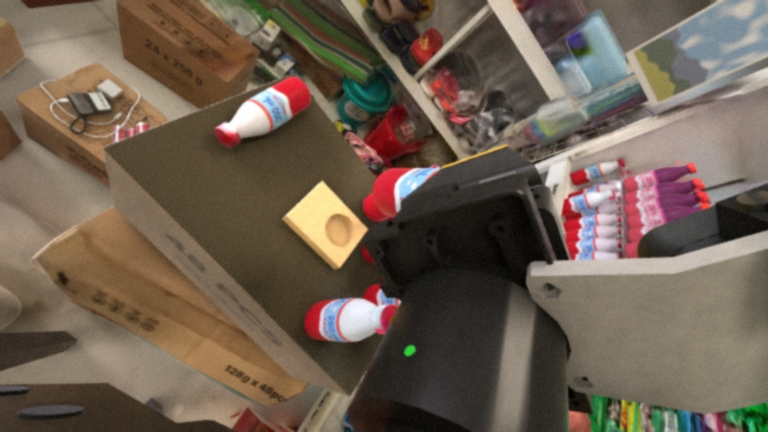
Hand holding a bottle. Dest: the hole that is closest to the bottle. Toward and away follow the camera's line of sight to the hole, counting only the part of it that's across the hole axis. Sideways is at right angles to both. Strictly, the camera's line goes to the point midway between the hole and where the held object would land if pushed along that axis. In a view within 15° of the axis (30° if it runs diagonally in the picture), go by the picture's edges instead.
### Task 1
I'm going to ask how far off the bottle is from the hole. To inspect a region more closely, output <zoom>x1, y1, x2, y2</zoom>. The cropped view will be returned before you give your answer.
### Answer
<zoom>250, 100, 440, 290</zoom>
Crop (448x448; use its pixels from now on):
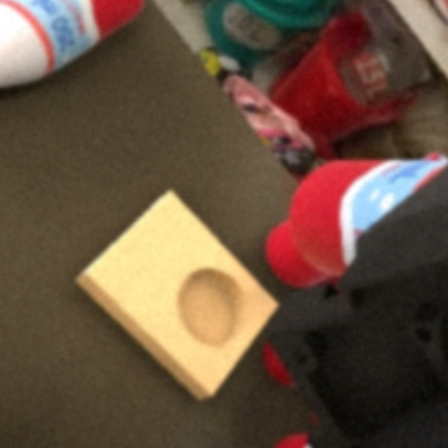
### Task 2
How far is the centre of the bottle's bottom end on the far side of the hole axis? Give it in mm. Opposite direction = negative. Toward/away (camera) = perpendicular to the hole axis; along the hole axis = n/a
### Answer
-20.5
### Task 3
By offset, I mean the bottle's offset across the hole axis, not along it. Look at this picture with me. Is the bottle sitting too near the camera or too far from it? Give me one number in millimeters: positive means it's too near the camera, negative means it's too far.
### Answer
+20.5 mm
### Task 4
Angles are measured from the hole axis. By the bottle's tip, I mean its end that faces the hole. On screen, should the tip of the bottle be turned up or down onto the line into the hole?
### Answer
down
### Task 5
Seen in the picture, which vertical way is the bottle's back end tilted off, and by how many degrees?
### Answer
Down, 17.5°
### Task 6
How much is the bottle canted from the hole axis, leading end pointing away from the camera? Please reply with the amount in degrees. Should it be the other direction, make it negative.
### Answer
21.2
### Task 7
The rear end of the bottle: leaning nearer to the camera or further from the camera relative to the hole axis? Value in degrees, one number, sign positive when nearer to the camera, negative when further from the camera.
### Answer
21.2
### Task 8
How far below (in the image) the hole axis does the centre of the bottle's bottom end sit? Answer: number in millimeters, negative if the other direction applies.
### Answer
-11.5
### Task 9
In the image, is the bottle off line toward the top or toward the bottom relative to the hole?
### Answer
Toward the top
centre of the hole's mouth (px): (213, 306)
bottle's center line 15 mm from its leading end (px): (354, 219)
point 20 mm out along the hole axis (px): (231, 297)
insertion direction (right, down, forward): [-0.61, 0.28, 0.74]
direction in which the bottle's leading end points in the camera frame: [-0.45, -0.14, 0.88]
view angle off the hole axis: 33.4°
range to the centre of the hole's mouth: 41.7 cm
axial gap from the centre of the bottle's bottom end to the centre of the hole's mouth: 143.3 mm
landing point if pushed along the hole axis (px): (177, 303)
